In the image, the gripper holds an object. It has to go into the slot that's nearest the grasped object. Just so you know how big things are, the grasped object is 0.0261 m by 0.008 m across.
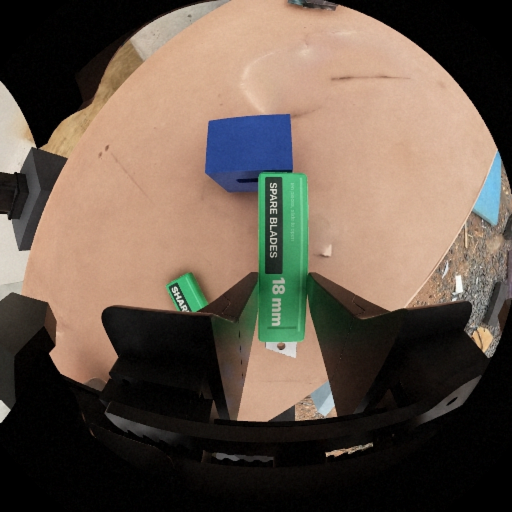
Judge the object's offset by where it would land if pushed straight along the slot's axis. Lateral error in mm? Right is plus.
14.2 mm
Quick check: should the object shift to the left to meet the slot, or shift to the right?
It should shift to the left.
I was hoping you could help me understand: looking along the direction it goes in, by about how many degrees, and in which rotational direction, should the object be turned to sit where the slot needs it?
6° counterclockwise
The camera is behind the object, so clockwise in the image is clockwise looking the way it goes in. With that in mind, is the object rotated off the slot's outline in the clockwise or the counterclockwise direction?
It's rotated off in the clockwise direction.
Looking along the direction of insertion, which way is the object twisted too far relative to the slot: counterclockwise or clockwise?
clockwise
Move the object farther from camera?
Yes
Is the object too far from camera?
No
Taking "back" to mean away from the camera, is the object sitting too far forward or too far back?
too far forward
